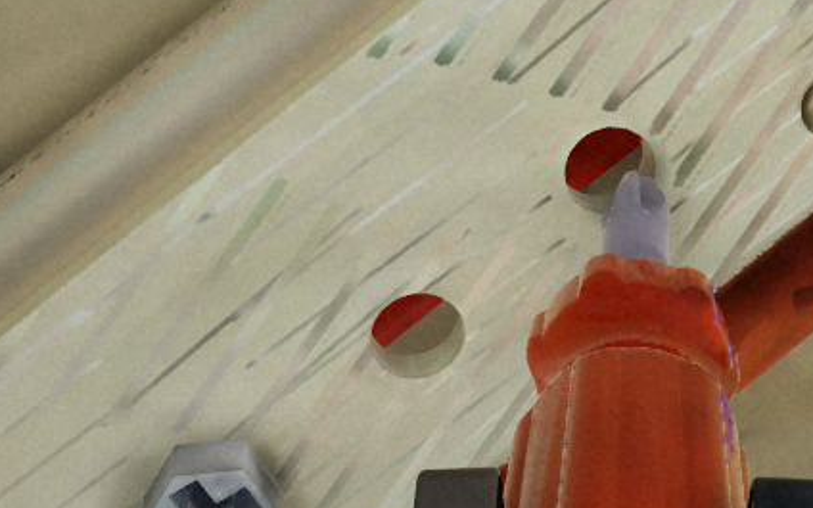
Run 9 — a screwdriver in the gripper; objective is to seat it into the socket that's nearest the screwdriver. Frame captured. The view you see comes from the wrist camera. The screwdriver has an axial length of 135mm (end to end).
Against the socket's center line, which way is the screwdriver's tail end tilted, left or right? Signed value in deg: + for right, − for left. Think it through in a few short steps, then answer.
Leading end at (636, 184)
50 mm back along its center line: (634, 324)
If it were straight, that would be at (726, 312)
The difference has a component of 89.1 px left
At about 7.69 px/mm, that's 89.1 / 7.69 = 11.6 mm
Its tail end leans asin(11.6 / 50) = 13° that way, so its leading end points right
=> -13

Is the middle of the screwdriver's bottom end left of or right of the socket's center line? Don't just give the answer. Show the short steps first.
Leading end at (636, 184), socket at (610, 171)
Gap along the axis ≈ 8.7 mm
Pushed straight in, it lands at (623, 166)
Its miss has a component of 13.5 px right
Scale that way ≈ 6.09 px/mm
Offset = 13.5 / 6.09 = 2.2 mm
=> right

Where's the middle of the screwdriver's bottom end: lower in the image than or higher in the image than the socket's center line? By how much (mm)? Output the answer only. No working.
0.5 mm higher

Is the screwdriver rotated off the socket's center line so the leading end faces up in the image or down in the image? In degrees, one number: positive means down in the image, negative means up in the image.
-1
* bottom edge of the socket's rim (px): (611, 214)
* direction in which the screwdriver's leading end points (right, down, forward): [-0.05, -0.28, 0.96]
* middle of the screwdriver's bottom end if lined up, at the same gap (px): (622, 188)
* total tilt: 13°
